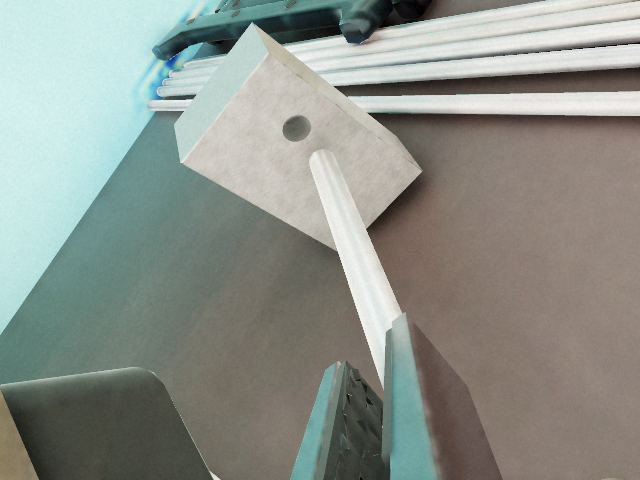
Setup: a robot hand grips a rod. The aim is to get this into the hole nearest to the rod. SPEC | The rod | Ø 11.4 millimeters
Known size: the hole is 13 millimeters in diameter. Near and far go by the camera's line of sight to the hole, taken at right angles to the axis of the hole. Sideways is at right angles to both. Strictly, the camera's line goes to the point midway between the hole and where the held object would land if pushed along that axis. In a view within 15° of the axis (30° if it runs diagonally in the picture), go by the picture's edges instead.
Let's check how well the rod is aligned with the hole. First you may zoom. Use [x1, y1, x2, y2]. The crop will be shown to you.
[220, 80, 370, 230]
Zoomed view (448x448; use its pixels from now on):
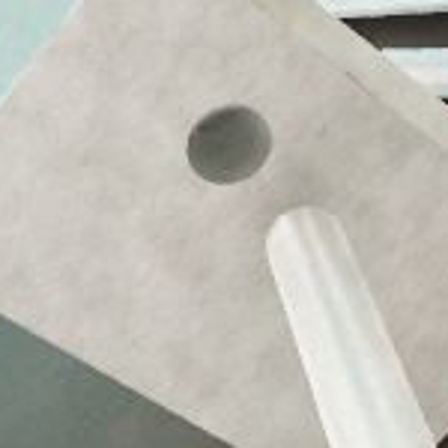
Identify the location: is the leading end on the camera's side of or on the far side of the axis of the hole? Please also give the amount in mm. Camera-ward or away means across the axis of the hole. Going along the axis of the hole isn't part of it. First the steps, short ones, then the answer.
Leading end at [305, 242], hole at [229, 145]
Gap along the axis ≈ 16.0 mm
Pushed straight in, it lands at [277, 190]
Its miss has a component of 61.9 px away from the camera
Scale that way ≈ 5.72 px/mm
Offset = 61.9 / 5.72 = 10.8 mm
=> 10.8 mm to the far side
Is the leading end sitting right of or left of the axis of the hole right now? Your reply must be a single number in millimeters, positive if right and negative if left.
+3.3
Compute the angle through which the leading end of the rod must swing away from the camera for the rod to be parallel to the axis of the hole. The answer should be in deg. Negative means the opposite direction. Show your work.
Leading end at [305, 242]
50 mm back along its center line: [365, 403]
If it were straight, that would be at [411, 444]
The difference has a component of 52.8 px towards the camera
At about 6.12 px/mm, that's 52.8 / 6.12 = 8.6 mm
Its back end leans asin(8.6 / 50) = 10° that way, so its leading end points away from the camera
=> -10
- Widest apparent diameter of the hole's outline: 88 px
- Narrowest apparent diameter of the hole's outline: 76 px
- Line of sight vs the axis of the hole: 31°
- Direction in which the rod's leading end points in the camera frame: [-0.15, -0.51, 0.85]
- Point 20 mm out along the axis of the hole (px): [262, 211]
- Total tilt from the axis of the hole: 10°
